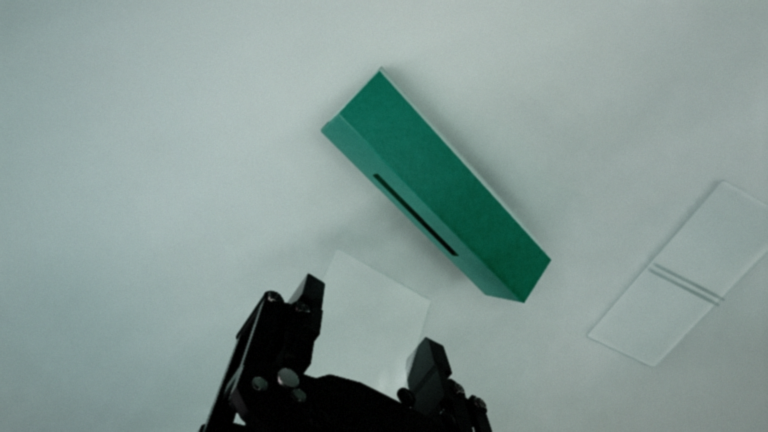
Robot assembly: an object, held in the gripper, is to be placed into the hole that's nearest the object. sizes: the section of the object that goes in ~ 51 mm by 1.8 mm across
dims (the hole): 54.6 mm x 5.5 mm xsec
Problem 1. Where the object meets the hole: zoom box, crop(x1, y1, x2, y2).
crop(190, 82, 540, 432)
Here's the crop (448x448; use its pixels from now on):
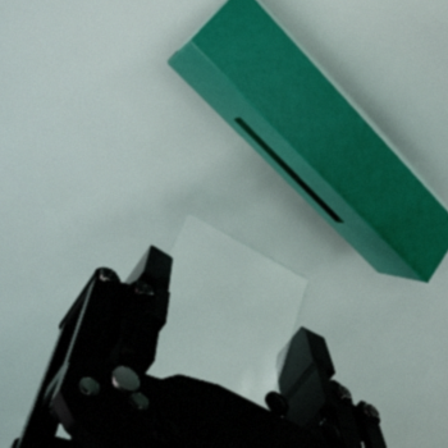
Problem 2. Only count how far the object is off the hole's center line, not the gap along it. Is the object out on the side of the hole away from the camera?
Yes
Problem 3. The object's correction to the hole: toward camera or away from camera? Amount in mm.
Toward camera, 7.3 mm.
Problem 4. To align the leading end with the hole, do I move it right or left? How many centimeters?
0.50 cm left
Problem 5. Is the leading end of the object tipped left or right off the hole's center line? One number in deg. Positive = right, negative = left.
-15
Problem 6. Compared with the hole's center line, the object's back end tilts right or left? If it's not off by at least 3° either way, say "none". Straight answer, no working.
right
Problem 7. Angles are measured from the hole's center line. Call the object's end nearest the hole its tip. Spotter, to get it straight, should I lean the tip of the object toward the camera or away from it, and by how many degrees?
Toward the camera, 13°
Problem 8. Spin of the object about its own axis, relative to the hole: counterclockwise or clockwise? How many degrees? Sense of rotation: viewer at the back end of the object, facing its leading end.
7° counterclockwise
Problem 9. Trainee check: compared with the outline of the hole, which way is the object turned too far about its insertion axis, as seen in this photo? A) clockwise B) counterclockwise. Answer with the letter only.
B
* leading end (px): x=251, y=246
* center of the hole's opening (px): x=290, y=172
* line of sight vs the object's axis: 66°
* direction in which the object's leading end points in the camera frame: [0.33, -0.79, 0.51]
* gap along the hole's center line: 2.80 cm
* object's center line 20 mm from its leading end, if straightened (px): x=215, y=292
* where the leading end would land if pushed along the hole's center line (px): x=297, y=186
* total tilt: 20°
